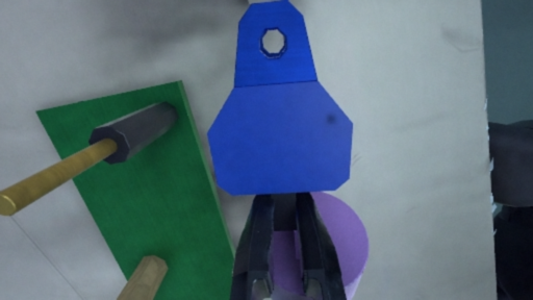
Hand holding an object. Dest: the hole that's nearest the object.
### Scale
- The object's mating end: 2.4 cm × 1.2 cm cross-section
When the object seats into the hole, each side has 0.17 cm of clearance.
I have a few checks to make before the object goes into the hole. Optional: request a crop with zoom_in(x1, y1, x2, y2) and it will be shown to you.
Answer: zoom_in(160, 0, 430, 270)
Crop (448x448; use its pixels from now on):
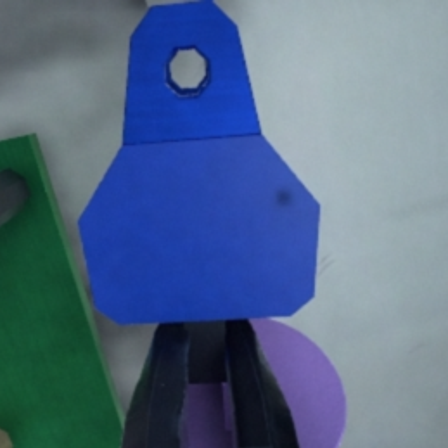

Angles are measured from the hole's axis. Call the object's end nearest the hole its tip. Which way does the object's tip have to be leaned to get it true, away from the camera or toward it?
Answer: Away

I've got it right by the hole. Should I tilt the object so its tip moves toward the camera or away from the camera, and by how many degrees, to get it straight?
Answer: Tip away from the camera, 16°

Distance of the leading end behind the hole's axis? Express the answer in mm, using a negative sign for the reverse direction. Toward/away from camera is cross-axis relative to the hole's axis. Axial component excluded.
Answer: 6.8

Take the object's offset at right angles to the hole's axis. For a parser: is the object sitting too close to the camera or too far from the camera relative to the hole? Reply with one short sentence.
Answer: It is too far from the camera.
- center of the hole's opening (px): [246, 388]
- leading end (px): [207, 357]
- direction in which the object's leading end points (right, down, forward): [0.09, 0.90, 0.43]
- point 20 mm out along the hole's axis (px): [247, 352]
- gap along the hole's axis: 6.8 mm
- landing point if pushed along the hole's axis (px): [207, 369]
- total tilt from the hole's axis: 16 degrees
